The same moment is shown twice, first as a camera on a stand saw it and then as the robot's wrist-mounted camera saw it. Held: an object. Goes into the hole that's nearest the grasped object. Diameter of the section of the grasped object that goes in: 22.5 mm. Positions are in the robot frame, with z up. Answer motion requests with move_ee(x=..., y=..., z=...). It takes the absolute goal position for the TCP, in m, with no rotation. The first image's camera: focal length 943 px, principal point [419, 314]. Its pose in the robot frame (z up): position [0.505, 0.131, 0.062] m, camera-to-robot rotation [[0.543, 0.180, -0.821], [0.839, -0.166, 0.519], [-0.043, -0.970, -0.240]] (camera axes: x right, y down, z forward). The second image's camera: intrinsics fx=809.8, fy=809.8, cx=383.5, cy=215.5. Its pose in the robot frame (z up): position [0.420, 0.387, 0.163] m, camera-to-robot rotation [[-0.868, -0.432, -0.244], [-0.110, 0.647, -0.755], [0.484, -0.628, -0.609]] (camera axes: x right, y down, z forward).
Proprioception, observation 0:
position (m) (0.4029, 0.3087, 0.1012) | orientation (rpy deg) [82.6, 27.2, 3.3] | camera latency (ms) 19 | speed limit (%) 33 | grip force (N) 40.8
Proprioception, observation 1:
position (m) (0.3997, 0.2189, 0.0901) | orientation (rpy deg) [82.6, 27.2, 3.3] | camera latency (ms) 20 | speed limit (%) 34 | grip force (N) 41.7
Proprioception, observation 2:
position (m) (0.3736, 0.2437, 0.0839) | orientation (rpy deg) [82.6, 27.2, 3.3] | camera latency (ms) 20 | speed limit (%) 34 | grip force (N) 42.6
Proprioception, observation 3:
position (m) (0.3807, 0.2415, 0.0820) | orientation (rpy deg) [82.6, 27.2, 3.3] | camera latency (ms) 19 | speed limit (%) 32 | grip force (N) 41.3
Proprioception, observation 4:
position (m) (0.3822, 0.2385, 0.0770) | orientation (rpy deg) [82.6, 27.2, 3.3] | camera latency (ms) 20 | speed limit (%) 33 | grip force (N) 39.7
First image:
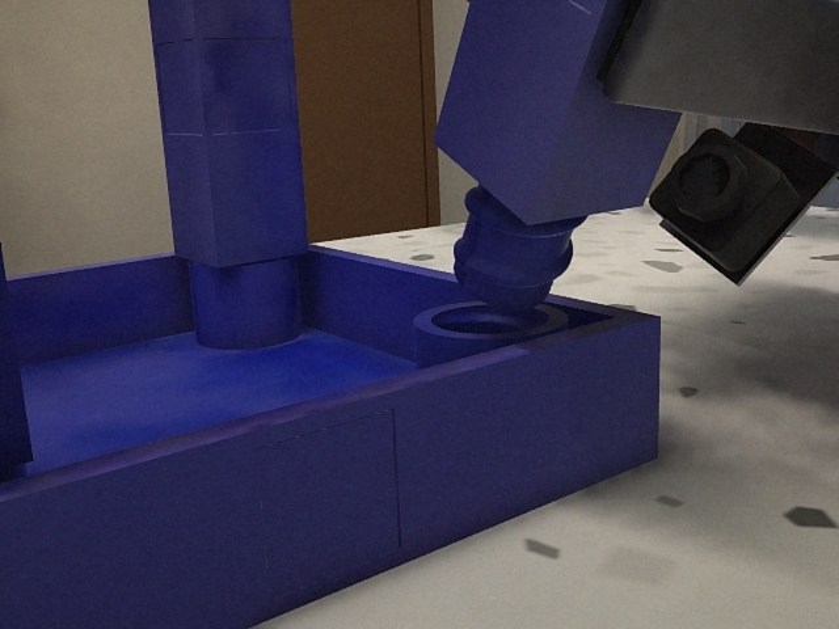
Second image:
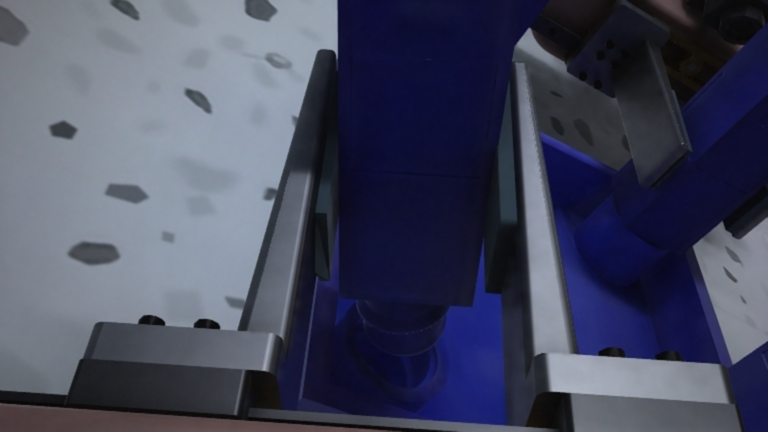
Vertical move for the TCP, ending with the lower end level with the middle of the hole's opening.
move_ee(x=0.3822, y=0.2385, z=0.0685)

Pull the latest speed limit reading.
33%

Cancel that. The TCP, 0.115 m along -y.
move_ee(x=0.3822, y=0.1235, z=0.0770)
